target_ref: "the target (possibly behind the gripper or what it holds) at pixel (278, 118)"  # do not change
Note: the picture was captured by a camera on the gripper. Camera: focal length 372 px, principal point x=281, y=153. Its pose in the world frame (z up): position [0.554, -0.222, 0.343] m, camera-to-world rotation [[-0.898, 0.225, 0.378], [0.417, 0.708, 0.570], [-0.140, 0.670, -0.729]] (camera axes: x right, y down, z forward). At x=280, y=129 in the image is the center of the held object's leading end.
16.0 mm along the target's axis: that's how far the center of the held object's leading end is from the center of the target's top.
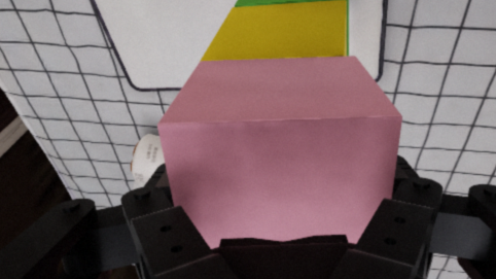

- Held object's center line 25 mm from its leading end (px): x=281, y=153
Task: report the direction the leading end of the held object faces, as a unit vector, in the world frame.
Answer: [0.24, 0.16, -0.96]
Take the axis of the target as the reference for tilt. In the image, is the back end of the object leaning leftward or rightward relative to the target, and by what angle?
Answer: Rightward, 6°
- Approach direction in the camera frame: [0.14, -0.67, 0.73]
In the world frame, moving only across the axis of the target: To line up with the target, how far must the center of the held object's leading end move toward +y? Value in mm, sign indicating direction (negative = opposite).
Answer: 4
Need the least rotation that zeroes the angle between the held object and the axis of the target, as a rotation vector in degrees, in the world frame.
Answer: [-9, 14, 0]
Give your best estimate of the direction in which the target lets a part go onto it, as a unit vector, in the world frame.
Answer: [0.00, 0.00, -1.00]
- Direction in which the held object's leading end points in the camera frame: [-0.02, -0.47, 0.88]
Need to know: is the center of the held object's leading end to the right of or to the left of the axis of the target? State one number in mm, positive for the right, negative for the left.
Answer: 2
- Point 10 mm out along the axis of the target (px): x=275, y=130
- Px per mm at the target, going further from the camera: 1.5
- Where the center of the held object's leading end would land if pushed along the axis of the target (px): x=284, y=110
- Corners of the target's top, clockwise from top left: x=197, y=60, x=345, y=54, x=346, y=167, x=228, y=166
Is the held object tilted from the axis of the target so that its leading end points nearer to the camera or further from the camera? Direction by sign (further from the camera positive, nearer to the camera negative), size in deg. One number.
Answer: 16
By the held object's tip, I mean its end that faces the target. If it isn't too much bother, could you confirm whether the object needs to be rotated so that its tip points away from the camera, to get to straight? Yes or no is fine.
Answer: No
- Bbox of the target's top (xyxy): [197, 54, 346, 167]
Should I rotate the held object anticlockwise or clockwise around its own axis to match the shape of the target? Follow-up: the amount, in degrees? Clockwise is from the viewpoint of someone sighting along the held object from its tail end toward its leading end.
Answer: 4 degrees anticlockwise
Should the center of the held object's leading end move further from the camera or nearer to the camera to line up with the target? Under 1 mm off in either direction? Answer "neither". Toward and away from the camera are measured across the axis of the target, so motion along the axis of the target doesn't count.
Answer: Further
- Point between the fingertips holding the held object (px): x=281, y=167
